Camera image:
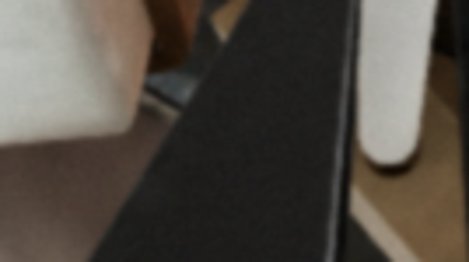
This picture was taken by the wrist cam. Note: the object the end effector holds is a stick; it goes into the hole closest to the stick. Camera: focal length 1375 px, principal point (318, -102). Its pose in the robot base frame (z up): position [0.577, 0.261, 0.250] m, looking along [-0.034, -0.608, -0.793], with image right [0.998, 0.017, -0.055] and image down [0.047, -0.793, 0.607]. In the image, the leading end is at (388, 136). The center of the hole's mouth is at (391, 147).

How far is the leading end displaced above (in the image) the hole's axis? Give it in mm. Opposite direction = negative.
0

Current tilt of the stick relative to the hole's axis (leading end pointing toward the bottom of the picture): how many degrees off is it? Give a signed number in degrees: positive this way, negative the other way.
2

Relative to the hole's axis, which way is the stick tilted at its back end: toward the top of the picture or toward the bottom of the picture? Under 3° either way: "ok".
ok

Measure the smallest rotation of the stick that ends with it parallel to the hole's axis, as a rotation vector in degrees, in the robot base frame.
[3, -2, 3]

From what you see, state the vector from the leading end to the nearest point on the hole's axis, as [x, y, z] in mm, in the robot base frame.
[0.2, 0.1, -0.1]

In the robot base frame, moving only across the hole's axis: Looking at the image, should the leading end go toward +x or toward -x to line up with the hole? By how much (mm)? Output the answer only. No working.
0 mm

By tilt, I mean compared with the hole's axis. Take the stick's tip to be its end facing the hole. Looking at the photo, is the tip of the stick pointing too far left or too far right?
It's pointing too far left.

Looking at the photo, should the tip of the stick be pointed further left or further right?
It should be pointed further right.

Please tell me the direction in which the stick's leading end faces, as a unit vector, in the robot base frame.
[0.02, -0.89, -0.46]
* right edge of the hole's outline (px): (421, 147)
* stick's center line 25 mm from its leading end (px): (390, 95)
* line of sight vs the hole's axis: 13°
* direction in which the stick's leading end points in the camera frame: [0.03, 0.42, 0.91]
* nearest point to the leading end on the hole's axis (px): (388, 136)
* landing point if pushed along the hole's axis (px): (390, 148)
